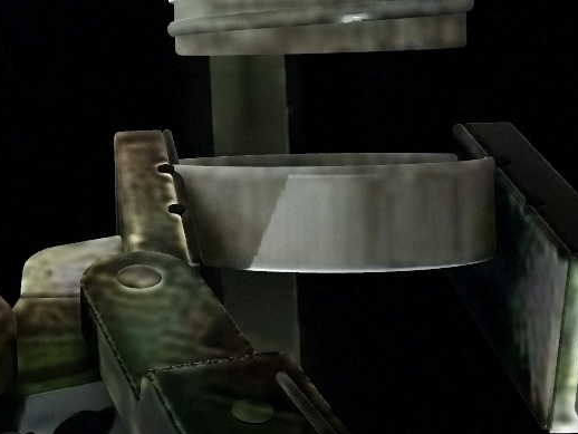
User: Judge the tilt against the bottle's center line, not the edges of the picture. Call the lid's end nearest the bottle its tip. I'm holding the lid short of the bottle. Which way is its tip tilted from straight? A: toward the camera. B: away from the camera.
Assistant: B
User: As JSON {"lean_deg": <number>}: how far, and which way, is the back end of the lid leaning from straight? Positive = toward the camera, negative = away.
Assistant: {"lean_deg": 3}
